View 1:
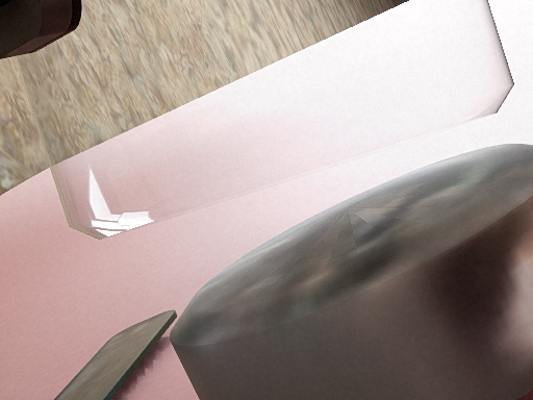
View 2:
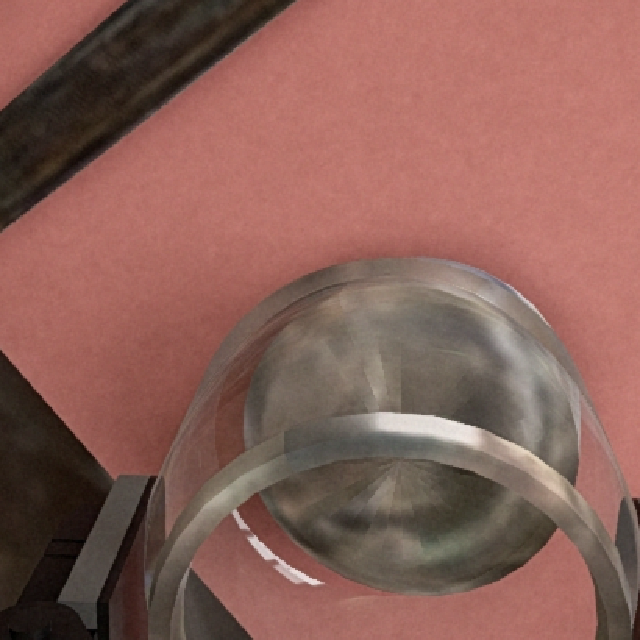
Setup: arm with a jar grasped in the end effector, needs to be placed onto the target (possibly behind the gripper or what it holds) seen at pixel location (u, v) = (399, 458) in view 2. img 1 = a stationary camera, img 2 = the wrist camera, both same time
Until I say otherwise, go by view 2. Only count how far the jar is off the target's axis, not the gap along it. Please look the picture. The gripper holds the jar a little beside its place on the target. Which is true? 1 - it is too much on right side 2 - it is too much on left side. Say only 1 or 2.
2

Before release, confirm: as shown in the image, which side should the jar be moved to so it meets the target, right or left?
Right

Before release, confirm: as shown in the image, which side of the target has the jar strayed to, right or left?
Left

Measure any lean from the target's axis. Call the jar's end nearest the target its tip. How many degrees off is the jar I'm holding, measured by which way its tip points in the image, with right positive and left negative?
-10°

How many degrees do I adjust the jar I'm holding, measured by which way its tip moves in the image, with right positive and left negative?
10°

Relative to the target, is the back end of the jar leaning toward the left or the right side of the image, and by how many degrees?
Toward the right side, 10 degrees

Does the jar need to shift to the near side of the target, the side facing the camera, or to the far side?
far

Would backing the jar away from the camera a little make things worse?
No
